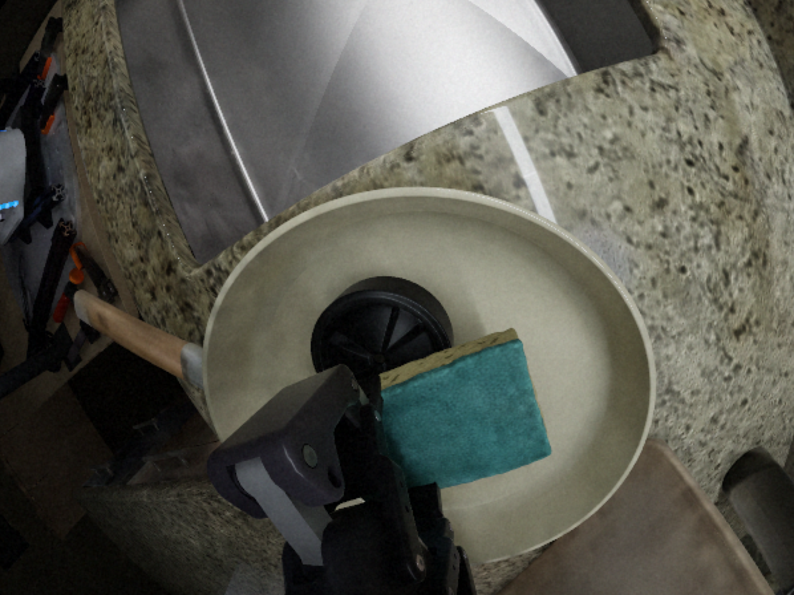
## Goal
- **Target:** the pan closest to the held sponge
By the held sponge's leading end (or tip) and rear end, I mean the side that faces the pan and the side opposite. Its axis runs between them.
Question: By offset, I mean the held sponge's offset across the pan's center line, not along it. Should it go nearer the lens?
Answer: No

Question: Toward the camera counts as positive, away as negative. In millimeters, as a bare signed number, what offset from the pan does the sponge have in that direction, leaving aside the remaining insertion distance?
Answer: 28

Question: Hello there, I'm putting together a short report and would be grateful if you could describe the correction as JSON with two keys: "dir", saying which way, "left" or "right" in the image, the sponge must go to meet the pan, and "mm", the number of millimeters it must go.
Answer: {"dir": "left", "mm": 3}

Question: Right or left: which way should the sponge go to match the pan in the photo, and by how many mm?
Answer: Left, 3 mm

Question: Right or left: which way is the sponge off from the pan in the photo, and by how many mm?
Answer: Right, 3 mm
